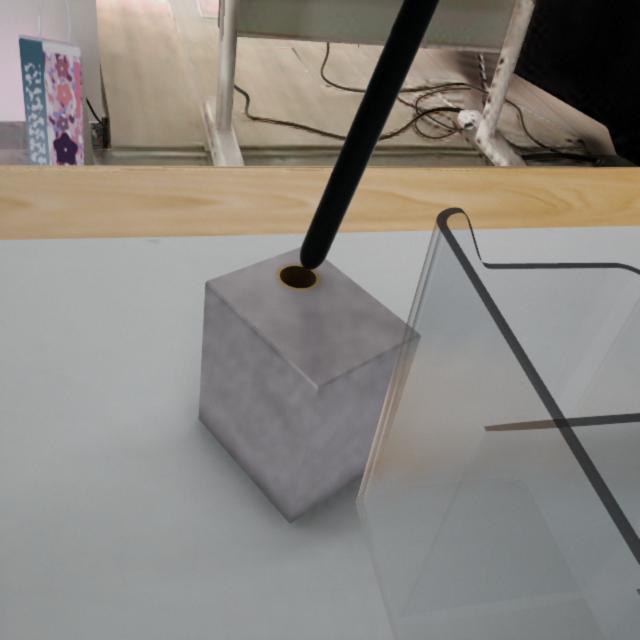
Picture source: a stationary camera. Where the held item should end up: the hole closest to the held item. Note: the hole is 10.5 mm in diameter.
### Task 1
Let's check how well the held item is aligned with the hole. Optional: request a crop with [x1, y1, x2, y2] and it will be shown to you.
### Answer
[220, 170, 340, 290]
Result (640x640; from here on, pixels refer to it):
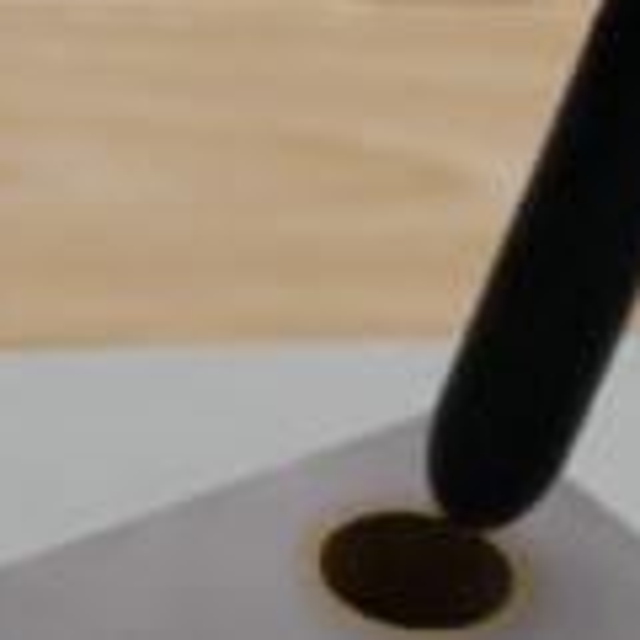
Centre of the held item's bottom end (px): (463, 522)
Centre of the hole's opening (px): (416, 570)
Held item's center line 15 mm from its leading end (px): (561, 292)
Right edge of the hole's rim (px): (514, 586)
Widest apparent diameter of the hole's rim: 197 px
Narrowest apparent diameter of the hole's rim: 117 px
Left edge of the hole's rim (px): (319, 554)
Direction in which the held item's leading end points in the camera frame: [-0.34, 0.73, 0.59]
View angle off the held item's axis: 57°
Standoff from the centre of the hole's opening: 3 mm
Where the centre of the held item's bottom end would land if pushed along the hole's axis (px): (455, 570)

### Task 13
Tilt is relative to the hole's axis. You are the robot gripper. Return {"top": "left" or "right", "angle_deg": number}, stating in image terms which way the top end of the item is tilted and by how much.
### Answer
{"top": "right", "angle_deg": 11}

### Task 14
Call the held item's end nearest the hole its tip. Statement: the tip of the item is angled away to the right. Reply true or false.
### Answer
false

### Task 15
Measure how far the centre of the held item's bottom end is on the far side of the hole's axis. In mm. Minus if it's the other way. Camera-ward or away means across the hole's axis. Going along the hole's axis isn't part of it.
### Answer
1
